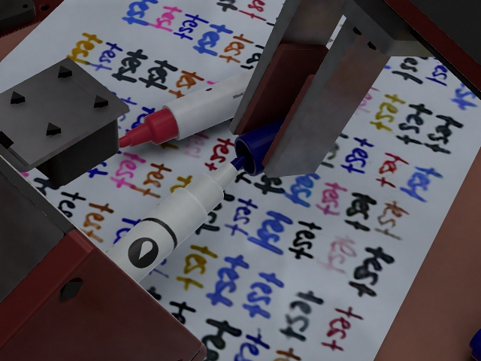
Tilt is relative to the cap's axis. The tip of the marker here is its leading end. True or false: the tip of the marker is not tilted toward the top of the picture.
False
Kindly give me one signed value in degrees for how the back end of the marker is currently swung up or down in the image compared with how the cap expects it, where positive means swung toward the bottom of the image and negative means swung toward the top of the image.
+17°
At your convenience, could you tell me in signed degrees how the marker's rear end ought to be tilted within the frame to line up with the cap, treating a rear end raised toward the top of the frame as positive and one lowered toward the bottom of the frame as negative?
+17°
